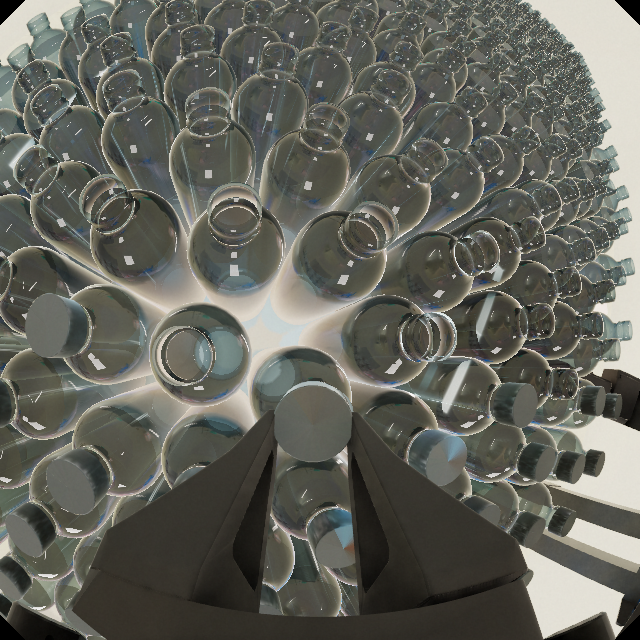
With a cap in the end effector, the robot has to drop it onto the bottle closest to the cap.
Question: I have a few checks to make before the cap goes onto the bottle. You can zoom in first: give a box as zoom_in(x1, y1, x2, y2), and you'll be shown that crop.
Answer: zoom_in(220, 300, 400, 480)
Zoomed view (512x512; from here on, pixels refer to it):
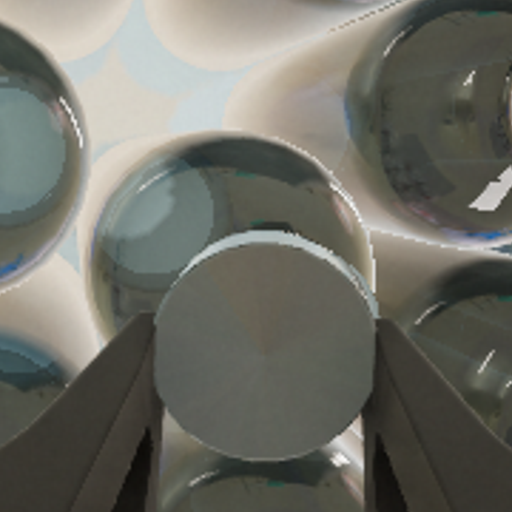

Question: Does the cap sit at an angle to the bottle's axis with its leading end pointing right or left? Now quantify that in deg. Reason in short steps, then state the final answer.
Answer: Leading end at [264, 328]
10 mm back along its center line: [264, 344]
If it were straight, that would be at [282, 344]
The difference has a component of 17.7 px left
At about 7.6 px/mm, that's 17.7 / 7.6 = 2.3 mm
Its tail end leans asin(2.3 / 10) = 13° that way, so its leading end points right
Answer: Right, 13°

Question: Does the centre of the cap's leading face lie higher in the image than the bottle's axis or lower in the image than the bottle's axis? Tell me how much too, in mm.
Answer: Higher, 2.0 mm
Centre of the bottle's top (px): [303, 330]
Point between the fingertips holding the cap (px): [264, 351]
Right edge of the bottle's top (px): [380, 325]
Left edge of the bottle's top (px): [221, 334]
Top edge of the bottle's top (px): [303, 249]
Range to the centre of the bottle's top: 12.9 cm
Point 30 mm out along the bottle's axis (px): [373, 382]
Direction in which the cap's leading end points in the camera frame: [-0.02, 0.12, 0.99]
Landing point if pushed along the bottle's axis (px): [255, 320]
